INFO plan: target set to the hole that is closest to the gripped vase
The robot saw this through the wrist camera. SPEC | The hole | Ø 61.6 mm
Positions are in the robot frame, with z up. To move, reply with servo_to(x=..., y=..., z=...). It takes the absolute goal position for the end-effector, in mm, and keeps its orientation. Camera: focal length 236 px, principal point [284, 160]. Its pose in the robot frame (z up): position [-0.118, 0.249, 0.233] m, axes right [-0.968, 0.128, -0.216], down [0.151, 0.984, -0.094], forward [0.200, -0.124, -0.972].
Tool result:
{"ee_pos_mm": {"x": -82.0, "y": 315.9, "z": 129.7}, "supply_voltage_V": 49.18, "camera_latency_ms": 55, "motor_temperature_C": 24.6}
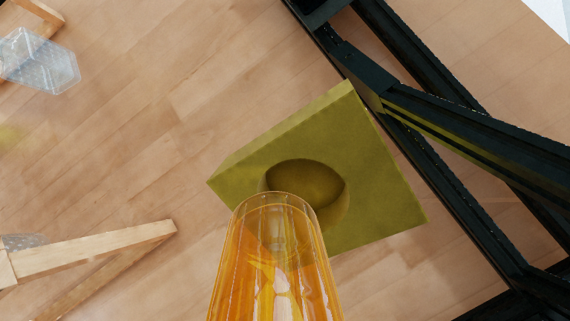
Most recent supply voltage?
49.18 V

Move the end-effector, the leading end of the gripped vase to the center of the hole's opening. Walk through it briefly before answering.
Now at {"x": -82.0, "y": 315.9, "z": 129.7}
Move by {"x": -22.2, "y": -15.1, "z": 2.9}
x: -82.0 - 22.2 = -104.2
y: 315.9 - 15.1 = 300.8
z: 129.7 + 2.9 = 132.6
=> servo_to(x=-104.2, y=300.8, z=132.6)
